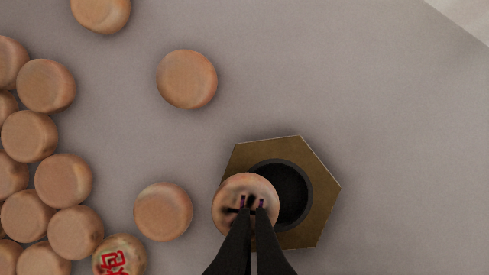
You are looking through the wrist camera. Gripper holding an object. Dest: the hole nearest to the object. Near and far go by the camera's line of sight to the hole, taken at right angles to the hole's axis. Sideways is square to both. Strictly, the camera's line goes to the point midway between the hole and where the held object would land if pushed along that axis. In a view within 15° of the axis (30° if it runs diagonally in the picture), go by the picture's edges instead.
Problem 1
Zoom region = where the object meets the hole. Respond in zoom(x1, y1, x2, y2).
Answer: zoom(150, 85, 340, 275)
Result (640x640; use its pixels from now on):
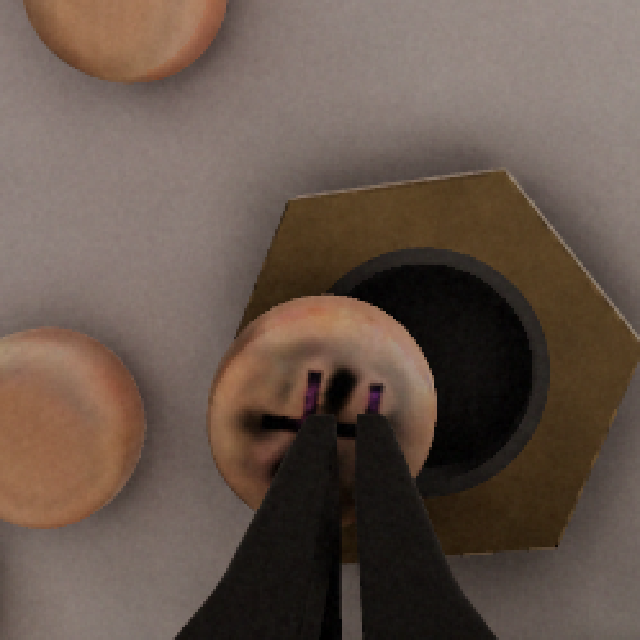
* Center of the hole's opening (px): [420, 373]
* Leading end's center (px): [322, 396]
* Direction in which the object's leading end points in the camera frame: [0.03, -0.14, 0.99]

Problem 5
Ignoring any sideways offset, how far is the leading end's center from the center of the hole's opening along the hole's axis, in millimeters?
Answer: Unclear when looking along the axis: roughly 0 to 16 mm. A side view would settle it.
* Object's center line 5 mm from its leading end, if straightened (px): [315, 406]
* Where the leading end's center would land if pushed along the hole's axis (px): [331, 383]

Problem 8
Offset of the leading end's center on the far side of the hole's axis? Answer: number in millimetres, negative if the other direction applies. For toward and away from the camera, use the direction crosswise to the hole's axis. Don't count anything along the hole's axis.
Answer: 7

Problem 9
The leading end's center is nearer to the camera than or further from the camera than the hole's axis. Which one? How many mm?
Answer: 7 mm further

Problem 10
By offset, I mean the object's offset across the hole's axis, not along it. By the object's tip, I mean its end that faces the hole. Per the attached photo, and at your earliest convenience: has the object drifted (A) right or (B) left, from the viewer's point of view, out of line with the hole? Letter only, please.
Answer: B
